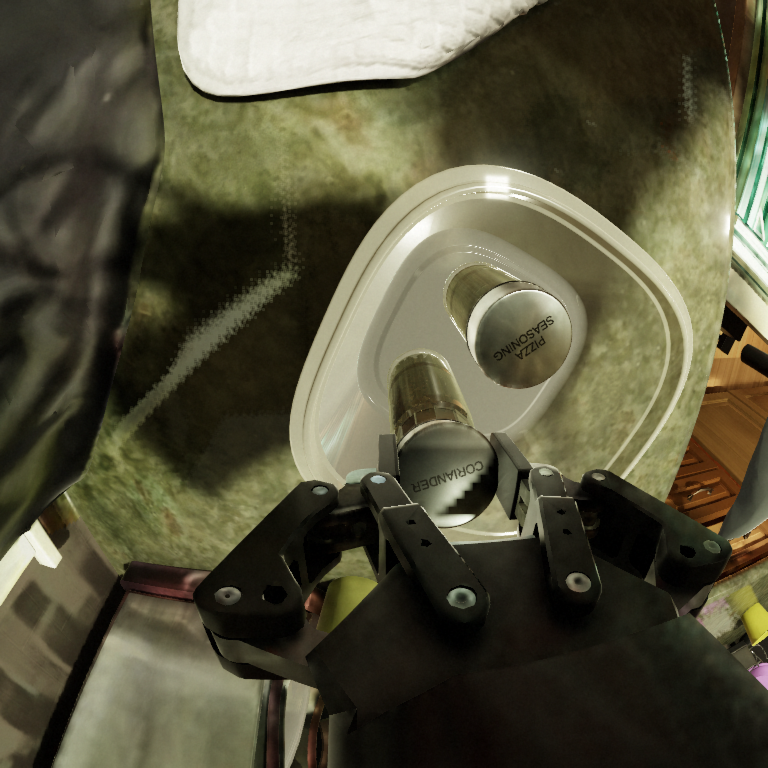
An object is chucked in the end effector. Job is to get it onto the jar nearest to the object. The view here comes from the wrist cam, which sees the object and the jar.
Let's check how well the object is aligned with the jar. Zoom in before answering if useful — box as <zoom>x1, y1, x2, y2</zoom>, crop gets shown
<zoom>360, 370, 510, 520</zoom>
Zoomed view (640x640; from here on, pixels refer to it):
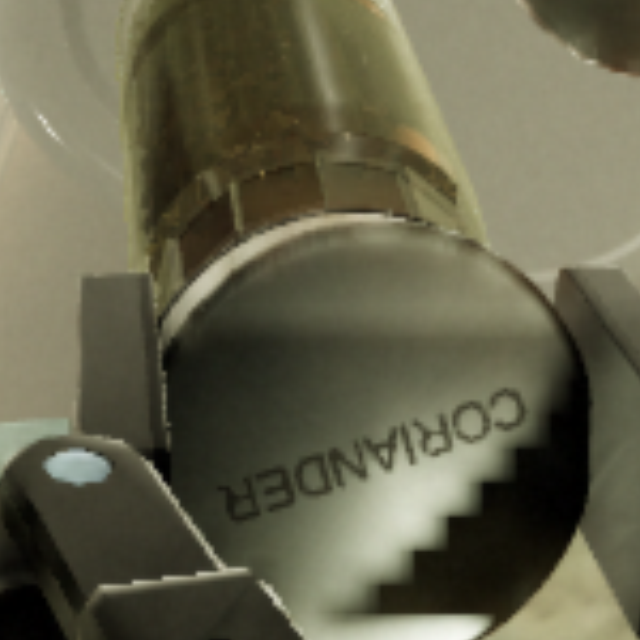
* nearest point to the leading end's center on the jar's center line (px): (347, 428)
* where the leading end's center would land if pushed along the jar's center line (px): (329, 352)

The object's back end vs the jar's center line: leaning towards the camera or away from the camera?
towards
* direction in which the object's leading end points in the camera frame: [-0.02, 0.06, 1.00]
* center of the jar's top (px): (329, 351)
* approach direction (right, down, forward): [-0.02, -0.43, 0.90]
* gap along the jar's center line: 13.4 mm
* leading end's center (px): (347, 429)
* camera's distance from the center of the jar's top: 18.0 cm

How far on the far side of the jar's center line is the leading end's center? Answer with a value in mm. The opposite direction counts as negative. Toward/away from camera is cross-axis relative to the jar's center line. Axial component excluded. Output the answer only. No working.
+0.1

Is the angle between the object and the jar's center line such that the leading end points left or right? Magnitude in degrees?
7.4 deg left

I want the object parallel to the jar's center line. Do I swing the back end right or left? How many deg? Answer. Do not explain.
7.4 deg left
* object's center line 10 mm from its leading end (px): (364, 446)
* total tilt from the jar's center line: 28.5 deg
